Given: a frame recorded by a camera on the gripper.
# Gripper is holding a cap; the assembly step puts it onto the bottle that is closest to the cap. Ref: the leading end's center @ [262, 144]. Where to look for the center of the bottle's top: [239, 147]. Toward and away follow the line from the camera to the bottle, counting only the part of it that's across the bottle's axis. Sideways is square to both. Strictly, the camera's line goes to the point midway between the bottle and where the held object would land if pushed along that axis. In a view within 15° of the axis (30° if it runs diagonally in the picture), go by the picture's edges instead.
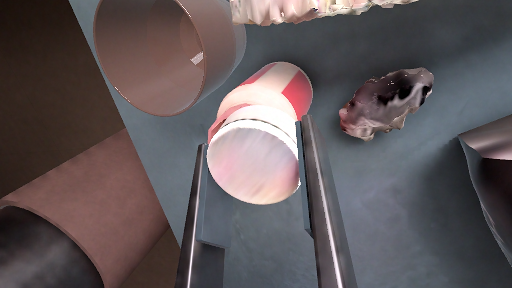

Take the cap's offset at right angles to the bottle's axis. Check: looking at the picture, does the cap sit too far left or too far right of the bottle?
Too far right
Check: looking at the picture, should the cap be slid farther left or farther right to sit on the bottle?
Farther left
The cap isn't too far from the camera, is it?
No, it isn't.
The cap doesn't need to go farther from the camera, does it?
Yes, it does.
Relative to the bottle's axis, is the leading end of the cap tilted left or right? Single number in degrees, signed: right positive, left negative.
-6.0
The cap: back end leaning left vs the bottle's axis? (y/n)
No
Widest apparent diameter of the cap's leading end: 88 px
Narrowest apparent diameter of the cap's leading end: 73 px
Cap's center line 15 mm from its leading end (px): [255, 163]
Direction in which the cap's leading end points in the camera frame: [0.23, -0.52, 0.82]
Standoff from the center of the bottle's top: 3.0 mm
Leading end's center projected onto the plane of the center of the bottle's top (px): [264, 141]
